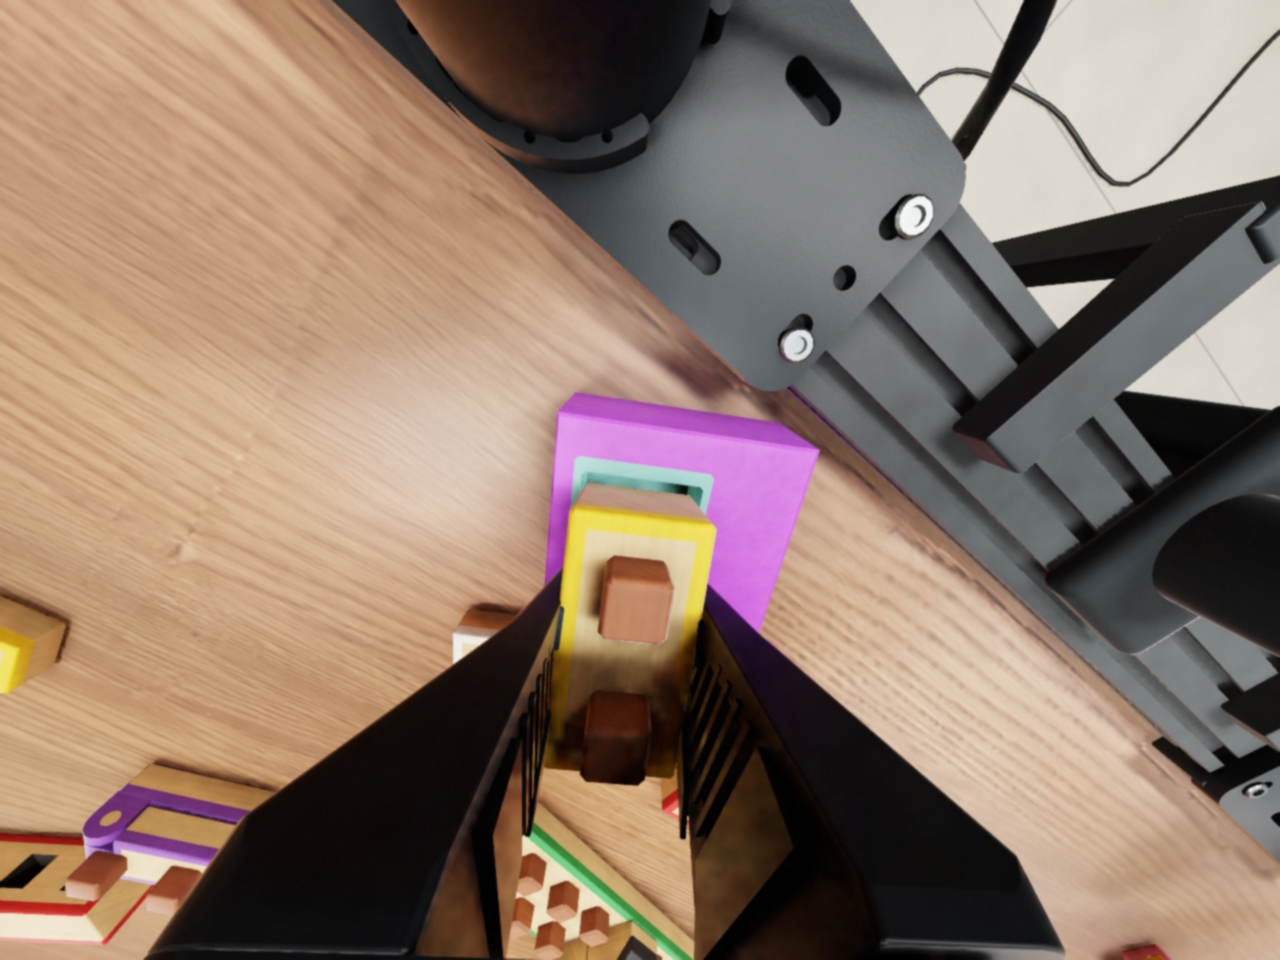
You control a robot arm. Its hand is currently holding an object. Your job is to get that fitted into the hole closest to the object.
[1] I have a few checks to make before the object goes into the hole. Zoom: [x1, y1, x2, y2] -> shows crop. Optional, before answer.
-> [400, 370, 850, 820]
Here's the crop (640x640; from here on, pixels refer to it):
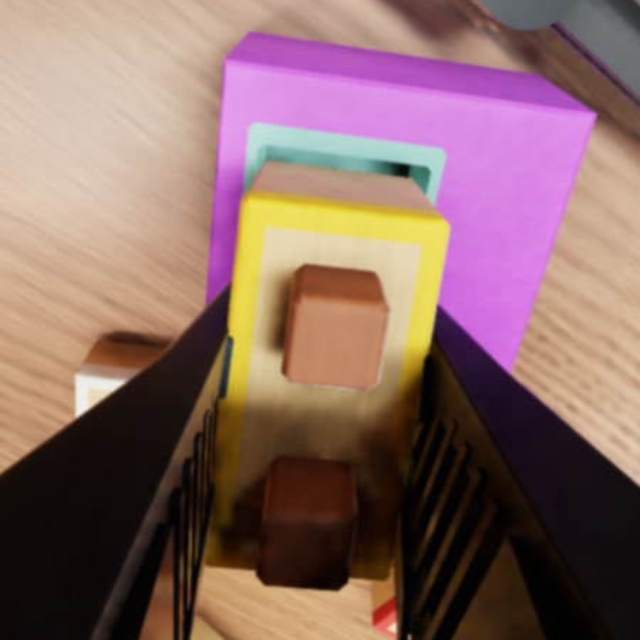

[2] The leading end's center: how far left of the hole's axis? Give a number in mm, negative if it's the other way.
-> +1

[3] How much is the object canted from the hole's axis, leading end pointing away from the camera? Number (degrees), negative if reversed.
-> +11.8

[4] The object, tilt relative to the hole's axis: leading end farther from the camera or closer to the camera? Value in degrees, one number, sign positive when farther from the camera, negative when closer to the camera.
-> +11.8

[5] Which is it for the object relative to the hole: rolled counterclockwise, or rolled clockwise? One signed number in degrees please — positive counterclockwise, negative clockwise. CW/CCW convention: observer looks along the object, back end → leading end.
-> +0.7

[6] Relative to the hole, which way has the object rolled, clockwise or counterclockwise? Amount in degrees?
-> Counterclockwise, 0.7 degrees

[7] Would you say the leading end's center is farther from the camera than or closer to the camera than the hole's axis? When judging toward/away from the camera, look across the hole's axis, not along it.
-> Closer

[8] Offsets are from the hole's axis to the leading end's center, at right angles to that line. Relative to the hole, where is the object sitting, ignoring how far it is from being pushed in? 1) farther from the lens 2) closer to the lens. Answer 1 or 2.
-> 2

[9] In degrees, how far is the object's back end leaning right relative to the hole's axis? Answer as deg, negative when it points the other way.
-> +1.0
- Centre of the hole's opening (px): (323, 293)
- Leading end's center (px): (320, 314)
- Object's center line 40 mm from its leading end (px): (320, 440)
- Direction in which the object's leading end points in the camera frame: [-0.04, -0.17, 0.98]
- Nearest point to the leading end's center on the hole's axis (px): (322, 316)
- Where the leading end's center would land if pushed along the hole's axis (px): (321, 291)
